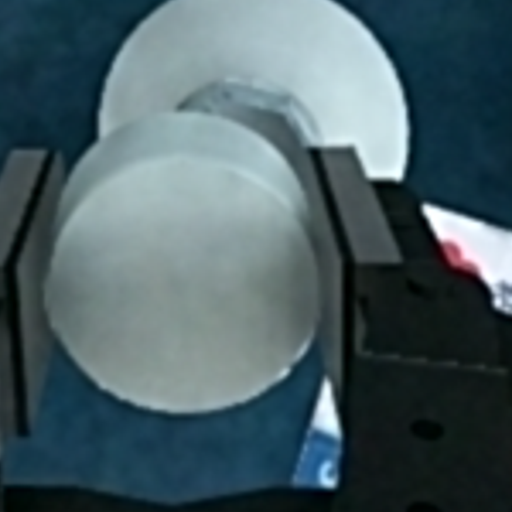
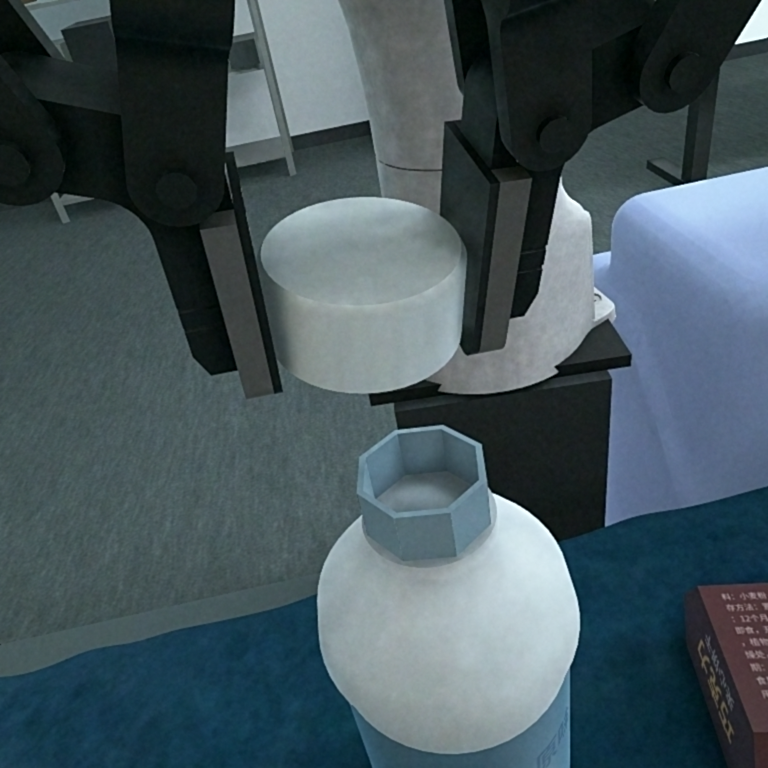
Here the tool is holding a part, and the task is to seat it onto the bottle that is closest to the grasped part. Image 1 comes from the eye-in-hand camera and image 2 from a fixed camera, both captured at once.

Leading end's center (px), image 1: (182, 232)
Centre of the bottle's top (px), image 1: (237, 176)
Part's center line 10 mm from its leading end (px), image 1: (183, 264)
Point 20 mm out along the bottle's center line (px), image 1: (230, 202)
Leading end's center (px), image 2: (365, 326)
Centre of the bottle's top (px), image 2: (420, 468)
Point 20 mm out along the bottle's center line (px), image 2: (407, 397)
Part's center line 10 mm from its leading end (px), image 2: (363, 282)
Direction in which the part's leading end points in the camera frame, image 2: [0.02, 0.72, 0.69]
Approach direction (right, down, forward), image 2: [0.16, 0.80, 0.57]
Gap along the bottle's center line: 38.7 mm
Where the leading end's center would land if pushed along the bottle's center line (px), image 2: (396, 475)
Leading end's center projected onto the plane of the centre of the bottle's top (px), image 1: (205, 176)
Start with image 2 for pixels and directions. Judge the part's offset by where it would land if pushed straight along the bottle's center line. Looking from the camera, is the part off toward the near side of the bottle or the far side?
Near side
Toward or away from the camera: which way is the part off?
Toward the camera
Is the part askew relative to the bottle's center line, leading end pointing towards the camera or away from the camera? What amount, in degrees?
9° away
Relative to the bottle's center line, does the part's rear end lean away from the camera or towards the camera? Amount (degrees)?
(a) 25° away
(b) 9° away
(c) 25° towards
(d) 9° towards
d
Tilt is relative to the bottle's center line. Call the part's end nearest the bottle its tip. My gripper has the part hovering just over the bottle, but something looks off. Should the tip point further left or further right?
Further right.
